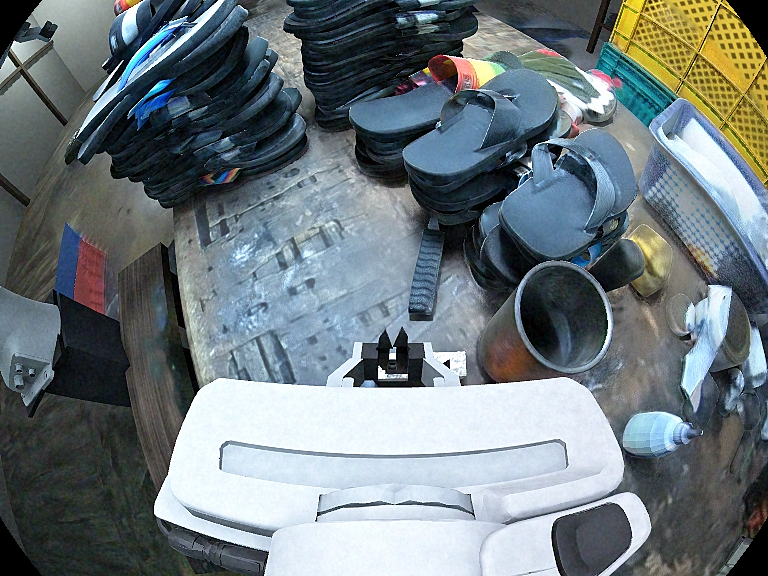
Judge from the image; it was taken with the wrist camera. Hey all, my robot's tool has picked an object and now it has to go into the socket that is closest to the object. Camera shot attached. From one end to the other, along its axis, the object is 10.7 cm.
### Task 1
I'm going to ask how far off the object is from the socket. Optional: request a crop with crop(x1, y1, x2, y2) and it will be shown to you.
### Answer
crop(330, 310, 430, 410)
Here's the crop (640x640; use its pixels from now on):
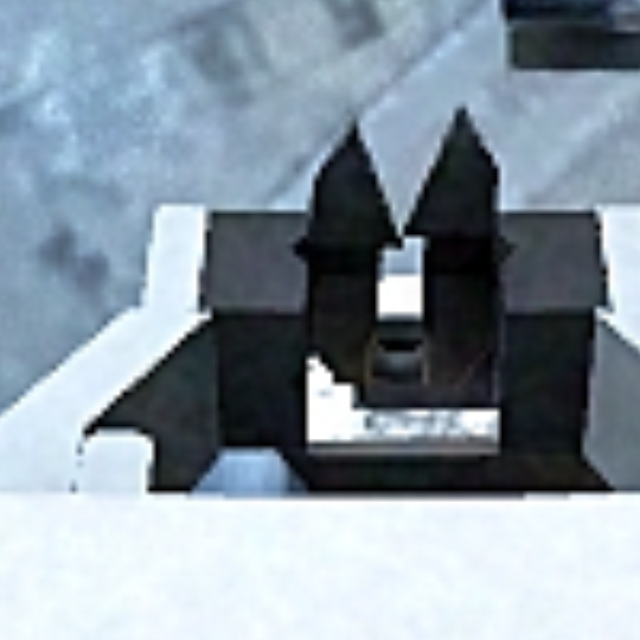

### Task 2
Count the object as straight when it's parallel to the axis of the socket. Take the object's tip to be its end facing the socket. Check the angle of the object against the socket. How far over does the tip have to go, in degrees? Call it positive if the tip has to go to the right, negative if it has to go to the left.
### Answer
+3°

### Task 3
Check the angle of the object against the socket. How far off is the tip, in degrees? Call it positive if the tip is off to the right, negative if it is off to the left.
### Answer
-3°

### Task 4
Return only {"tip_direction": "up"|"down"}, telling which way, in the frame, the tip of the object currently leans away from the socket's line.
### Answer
{"tip_direction": "down"}

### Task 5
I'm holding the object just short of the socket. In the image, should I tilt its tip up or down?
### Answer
Up

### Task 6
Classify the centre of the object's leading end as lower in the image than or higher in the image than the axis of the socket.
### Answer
Lower
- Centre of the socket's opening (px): (442, 362)
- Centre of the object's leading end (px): (396, 370)
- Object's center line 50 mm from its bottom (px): (400, 282)
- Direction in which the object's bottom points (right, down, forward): [0.02, 0.43, 0.90]
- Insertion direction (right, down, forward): [0.08, 0.37, 0.92]
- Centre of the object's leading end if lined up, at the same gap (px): (440, 354)
